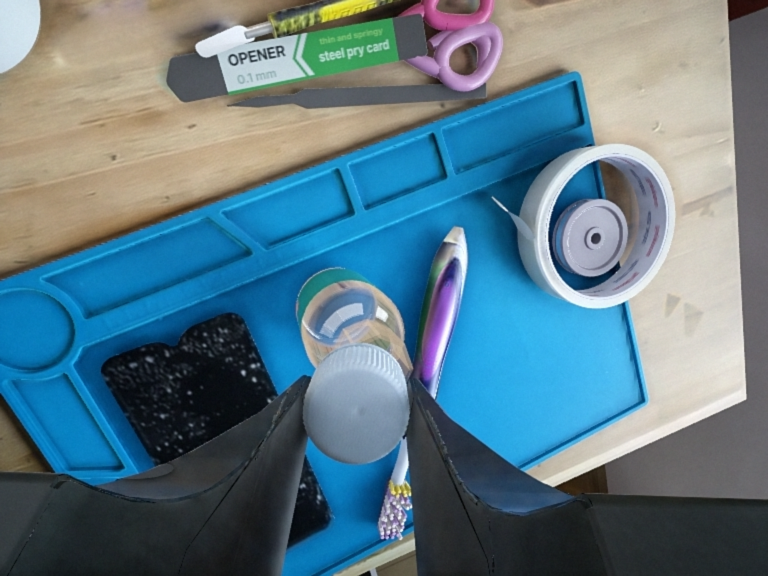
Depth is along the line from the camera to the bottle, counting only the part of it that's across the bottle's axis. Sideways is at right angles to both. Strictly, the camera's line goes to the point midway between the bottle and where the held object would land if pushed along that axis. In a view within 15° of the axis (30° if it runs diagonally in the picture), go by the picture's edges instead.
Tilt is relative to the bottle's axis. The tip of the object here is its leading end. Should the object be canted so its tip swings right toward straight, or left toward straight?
Left

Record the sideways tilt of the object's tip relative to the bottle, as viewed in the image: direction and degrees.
Right, 10°

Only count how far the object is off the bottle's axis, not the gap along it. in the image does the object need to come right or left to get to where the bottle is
right

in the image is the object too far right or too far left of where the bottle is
too far left

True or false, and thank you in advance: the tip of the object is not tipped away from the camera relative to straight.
False

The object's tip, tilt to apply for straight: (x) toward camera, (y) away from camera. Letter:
x
